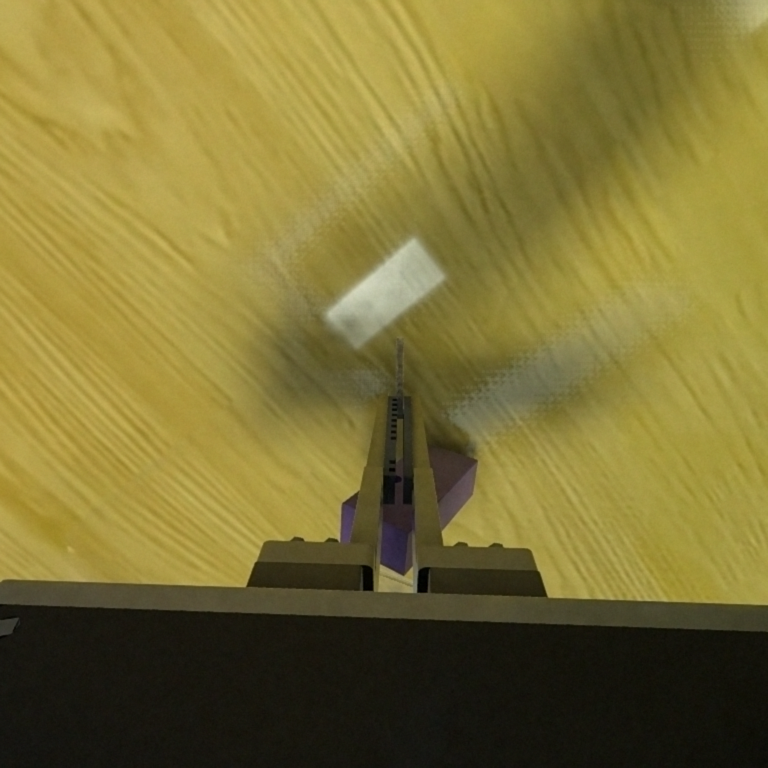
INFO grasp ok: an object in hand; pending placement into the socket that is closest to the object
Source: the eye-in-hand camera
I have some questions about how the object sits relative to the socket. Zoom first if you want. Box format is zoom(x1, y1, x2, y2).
zoom(320, 330, 520, 530)
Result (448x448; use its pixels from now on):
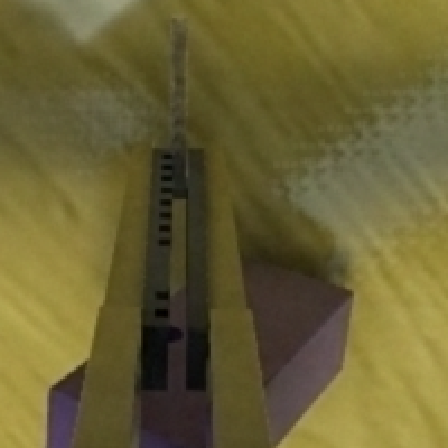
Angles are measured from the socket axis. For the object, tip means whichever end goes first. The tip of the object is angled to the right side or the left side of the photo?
It is angled to the right side.
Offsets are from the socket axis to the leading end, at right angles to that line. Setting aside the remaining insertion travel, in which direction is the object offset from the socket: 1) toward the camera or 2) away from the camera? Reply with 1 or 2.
2
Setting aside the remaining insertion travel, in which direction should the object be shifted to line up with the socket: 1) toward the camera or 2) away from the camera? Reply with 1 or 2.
1
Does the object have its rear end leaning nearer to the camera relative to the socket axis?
yes
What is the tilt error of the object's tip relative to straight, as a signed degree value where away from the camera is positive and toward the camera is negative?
+7°
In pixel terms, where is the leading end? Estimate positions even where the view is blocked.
(177, 195)
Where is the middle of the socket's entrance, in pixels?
(167, 333)
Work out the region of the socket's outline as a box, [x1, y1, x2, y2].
[151, 325, 184, 342]
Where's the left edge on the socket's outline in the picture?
(151, 332)
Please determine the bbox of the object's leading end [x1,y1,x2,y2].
[163, 188, 191, 202]
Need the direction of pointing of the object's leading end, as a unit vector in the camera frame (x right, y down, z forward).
[0.01, 0.90, 0.43]
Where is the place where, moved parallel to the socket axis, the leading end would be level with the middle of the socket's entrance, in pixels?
(166, 324)
